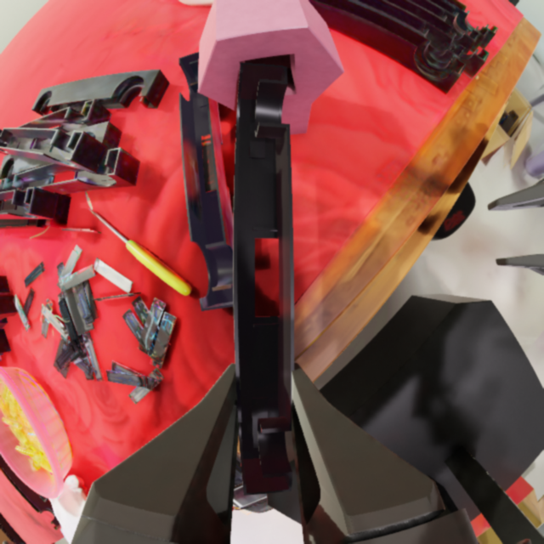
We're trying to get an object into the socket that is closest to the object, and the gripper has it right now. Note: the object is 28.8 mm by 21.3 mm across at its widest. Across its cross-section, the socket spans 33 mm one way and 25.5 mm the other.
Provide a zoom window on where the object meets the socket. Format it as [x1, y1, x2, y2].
[140, 10, 420, 290]
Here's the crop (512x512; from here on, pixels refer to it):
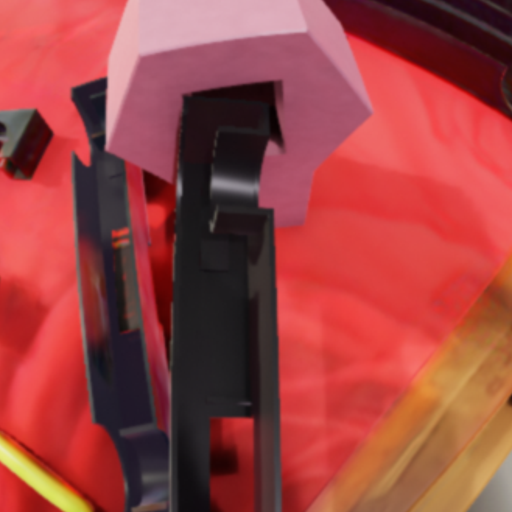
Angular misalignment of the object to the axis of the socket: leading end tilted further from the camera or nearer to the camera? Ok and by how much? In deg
1 deg further
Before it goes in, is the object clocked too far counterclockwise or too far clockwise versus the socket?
clockwise
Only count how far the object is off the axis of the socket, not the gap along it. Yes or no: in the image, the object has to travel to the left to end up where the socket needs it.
No
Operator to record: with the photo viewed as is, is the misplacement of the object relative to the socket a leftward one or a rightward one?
Leftward
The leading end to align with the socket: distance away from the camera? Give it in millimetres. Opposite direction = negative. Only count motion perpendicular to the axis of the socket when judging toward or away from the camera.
0.6
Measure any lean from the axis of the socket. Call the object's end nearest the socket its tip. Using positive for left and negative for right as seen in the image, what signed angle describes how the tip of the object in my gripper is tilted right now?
-6°
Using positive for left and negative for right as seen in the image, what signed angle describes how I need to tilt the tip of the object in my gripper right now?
6°
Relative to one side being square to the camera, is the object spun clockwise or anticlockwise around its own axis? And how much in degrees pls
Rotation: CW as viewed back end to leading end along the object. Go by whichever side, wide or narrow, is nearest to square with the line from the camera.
6 deg clockwise
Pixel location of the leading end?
(219,133)
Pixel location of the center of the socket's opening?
(238,125)
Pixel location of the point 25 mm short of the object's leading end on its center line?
(218,203)
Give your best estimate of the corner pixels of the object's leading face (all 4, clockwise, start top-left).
(183,95), (268,102), (249,166), (178,162)
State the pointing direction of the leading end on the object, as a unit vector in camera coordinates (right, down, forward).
[-0.01, -1.00, 0.03]
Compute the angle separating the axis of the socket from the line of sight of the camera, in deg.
48
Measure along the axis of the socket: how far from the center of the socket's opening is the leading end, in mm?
2.7 mm
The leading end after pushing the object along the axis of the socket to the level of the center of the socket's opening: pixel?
(218,126)
